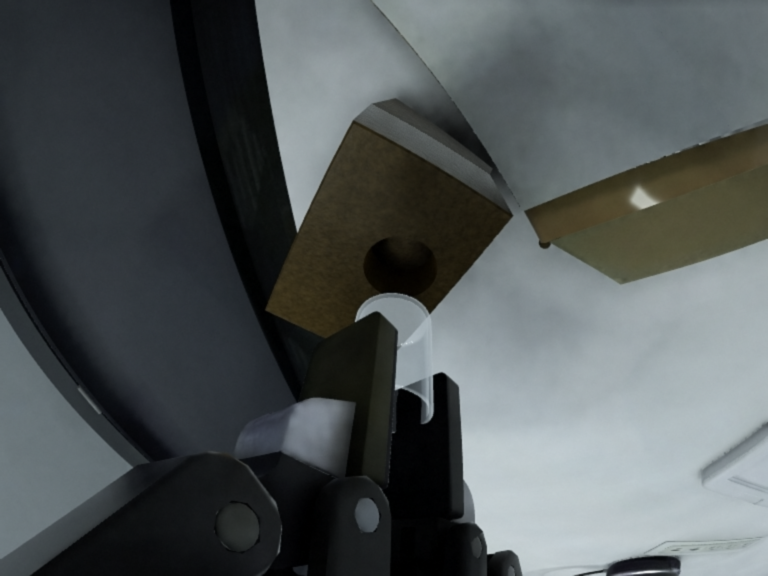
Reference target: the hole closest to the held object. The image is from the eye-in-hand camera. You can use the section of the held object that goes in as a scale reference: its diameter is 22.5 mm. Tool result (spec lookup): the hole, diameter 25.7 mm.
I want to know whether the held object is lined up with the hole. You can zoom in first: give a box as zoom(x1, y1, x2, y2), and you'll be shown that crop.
zoom(320, 180, 500, 360)
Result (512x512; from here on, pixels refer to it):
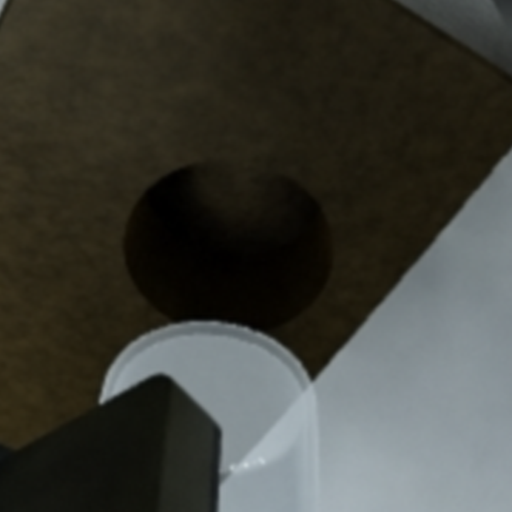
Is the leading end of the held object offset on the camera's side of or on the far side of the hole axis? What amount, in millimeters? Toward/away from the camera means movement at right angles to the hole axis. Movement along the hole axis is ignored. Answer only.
2.1 mm to the far side
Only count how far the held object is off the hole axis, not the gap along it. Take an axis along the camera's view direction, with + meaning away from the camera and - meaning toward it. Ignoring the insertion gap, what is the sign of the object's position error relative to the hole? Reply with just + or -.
+
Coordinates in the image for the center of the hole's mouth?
(228, 252)
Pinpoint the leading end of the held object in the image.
(209, 399)
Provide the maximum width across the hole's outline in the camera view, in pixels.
210
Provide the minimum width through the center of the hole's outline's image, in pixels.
175
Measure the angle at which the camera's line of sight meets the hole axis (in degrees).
34
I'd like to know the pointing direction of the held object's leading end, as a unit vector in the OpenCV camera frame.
[0.09, -0.61, 0.78]
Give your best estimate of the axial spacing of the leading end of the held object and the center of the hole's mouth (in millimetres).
24.2
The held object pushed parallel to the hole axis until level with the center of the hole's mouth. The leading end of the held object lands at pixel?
(222, 266)
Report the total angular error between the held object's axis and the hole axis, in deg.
1
